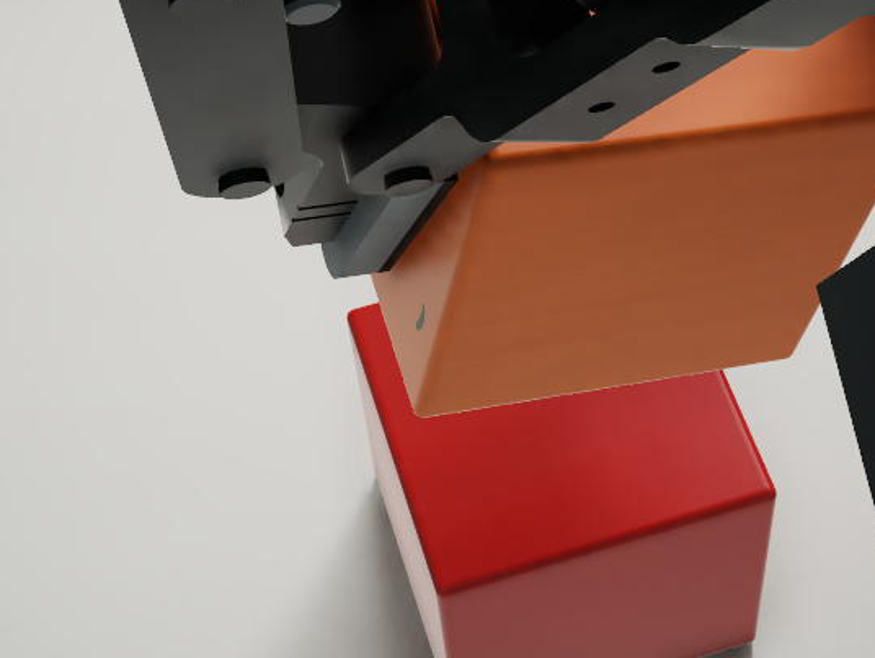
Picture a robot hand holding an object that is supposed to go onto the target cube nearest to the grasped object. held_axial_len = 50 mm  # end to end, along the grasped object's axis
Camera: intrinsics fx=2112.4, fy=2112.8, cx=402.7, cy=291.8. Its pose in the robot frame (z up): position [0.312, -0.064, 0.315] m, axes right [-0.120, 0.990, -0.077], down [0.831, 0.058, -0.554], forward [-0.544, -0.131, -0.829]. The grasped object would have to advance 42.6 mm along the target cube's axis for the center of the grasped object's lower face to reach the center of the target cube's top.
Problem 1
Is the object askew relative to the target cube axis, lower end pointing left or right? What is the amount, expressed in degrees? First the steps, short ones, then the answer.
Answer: Lower end at (547,229)
10 mm back along its center line: (564,181)
If it were straight, that would be at (546,182)
The difference has a component of 18.1 px right
At about 8.06 px/mm, that's 18.1 / 8.06 = 2.2 mm
Its top leans asin(2.2 / 10) = 13° that way, so its lower end points left
Answer: left, 13°
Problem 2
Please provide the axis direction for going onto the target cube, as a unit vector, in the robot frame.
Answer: [0.00, 0.00, -1.00]
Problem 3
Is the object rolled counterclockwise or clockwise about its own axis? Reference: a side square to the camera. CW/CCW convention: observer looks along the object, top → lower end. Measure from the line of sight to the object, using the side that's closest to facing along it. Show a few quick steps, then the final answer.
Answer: Across its lower end, its midline runs from (361,255) to (725,204)
Square to the camera, that would run from (364,166) to (733,293)
So it's rolled about 33° counterclockwise
Answer: counterclockwise
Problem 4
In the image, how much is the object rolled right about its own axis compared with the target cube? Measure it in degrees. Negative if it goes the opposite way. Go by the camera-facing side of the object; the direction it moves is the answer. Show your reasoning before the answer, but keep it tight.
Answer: Across its lower end, its midline runs from (361,255) to (725,204)
Matched to the target cube, that would run from (361,256) to (724,203)
So it's rolled about 0°
Answer: 0
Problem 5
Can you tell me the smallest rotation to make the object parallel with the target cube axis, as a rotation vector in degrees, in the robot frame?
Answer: [13, 3, 0]
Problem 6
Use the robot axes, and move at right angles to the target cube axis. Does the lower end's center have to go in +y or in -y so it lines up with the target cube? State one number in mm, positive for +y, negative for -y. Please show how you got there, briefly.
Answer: Move right ≈ 0.1 mm, along [-0.11, 0.99, 0.00]
Move away from the camera ≈ 0.3 mm, along [-0.99, -0.11, 0.00]
y: 0.1 × 0.99 + 0.3 × -0.11 = 0.1 mm
Answer: 0.1
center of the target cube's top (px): (554,397)
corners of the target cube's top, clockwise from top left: (344,308), (659,220), (780,493), (437,594)
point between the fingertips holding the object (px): (563,159)
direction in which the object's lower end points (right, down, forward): [-0.15, 0.57, 0.81]
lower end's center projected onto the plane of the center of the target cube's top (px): (553,399)
